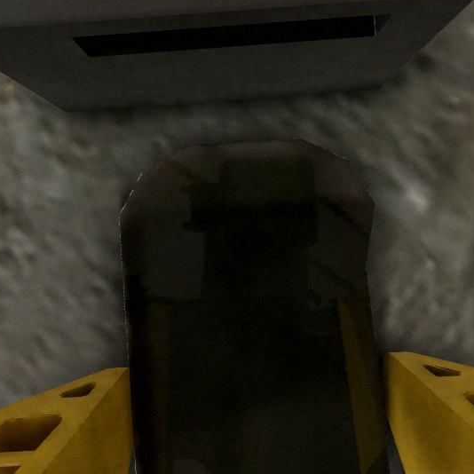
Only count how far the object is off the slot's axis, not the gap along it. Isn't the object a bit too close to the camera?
No
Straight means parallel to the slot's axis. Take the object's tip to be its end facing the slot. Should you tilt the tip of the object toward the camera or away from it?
away
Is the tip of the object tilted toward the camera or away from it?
toward
